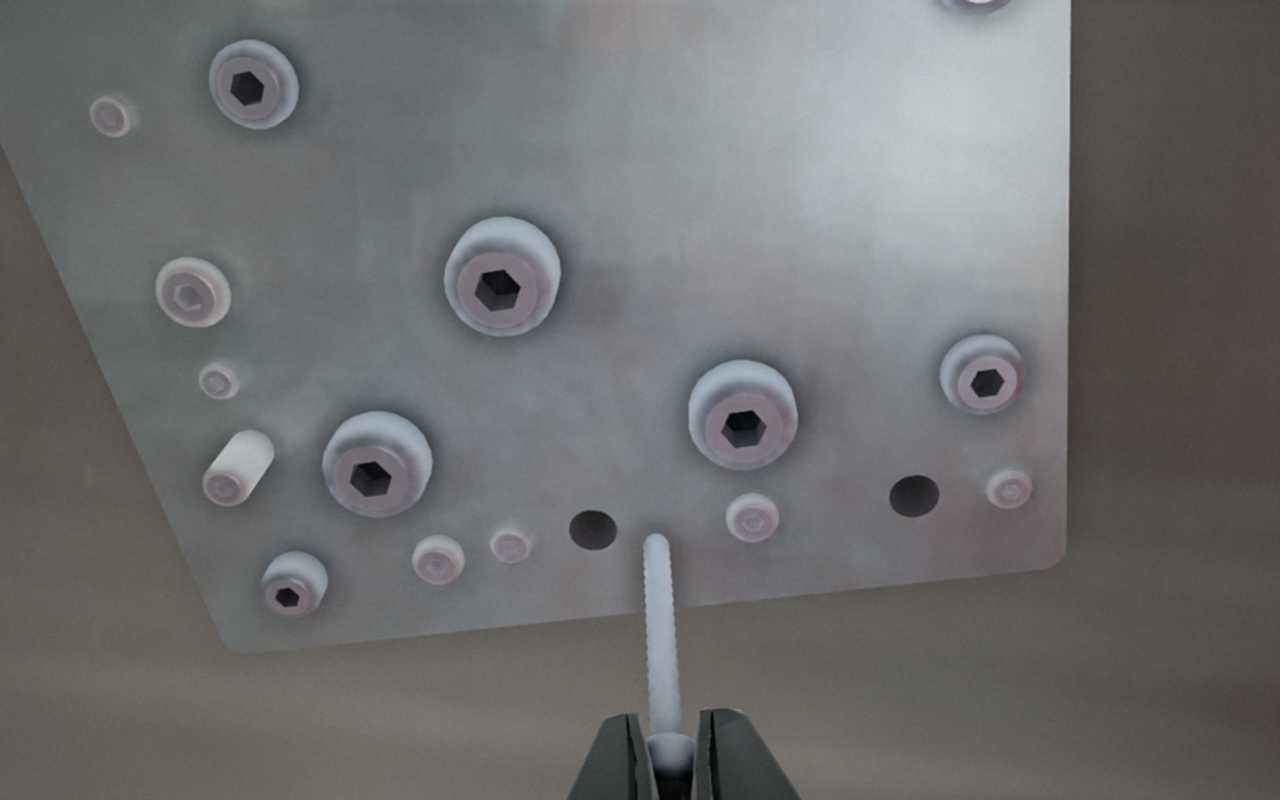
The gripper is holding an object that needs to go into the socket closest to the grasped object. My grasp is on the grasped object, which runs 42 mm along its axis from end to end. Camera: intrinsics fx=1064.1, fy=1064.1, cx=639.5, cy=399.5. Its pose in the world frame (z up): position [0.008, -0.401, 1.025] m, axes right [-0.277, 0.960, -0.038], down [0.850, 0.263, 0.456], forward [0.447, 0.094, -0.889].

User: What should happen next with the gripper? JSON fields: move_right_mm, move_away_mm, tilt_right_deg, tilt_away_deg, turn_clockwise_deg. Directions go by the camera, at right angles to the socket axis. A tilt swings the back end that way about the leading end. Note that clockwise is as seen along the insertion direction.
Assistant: {"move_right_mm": -8.1, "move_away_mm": 0.4, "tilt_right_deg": -3, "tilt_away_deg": 1, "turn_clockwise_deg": 0}
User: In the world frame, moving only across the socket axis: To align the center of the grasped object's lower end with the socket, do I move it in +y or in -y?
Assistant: -y
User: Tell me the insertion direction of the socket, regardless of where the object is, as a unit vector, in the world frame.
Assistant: [0.00, 0.00, -1.00]
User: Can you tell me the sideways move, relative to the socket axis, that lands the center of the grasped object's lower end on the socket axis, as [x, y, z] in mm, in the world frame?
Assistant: [2.0, -7.9, 0.0]
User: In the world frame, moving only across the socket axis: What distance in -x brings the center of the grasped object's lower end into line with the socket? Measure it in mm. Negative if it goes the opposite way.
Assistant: -2.0
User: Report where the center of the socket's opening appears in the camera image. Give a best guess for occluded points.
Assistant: (593, 530)
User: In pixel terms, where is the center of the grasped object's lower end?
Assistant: (656, 542)
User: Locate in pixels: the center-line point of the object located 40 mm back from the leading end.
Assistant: (669, 784)
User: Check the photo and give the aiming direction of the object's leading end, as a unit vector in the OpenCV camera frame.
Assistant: [-0.02, -0.44, 0.90]
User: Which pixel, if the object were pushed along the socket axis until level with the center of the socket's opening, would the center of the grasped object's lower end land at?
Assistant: (656, 533)
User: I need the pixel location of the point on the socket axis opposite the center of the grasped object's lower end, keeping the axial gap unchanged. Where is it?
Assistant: (591, 539)
